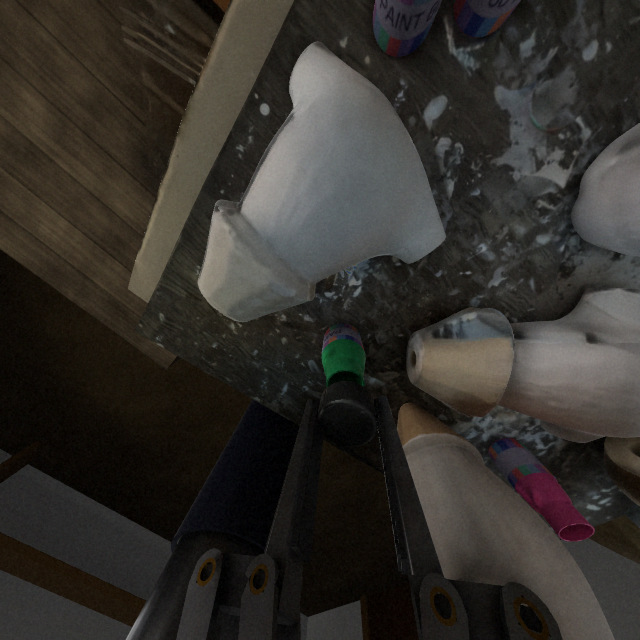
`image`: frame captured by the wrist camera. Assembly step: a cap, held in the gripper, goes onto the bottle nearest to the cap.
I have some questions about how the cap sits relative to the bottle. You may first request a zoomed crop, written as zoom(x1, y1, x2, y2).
zoom(290, 340, 400, 450)
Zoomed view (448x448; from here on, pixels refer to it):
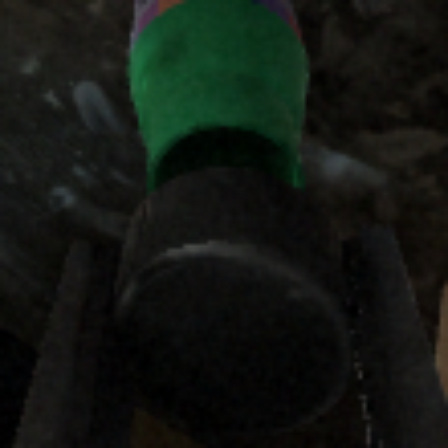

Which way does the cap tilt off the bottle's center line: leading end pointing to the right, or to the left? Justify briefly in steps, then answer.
Leading end at (234, 259)
10 mm back along its center line: (231, 307)
If it were straight, that would be at (238, 308)
The difference has a component of 6.1 px to the left
At about 6.73 px/mm, that's 6.1 / 6.73 = 0.9 mm
Its back end leans asin(0.9 / 10) = 5° that way, so its leading end points to the right
Final answer: right

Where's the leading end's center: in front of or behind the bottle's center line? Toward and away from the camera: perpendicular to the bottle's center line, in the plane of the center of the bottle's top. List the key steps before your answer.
Leading end at (234, 259), bottle at (225, 188)
Gap along the axis ≈ 14.8 mm
Pushed straight on, it lands at (229, 198)
Its miss has a component of 10.3 px away from the viewer
Scale that way ≈ 4.65 px/mm
Offset = 10.3 / 4.65 = 2.2 mm
Final answer: behind
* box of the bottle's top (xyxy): [146, 120, 306, 251]
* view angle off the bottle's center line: 38 degrees
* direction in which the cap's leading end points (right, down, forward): [0.17, -0.32, 0.93]
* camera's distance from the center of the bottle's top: 15.0 cm
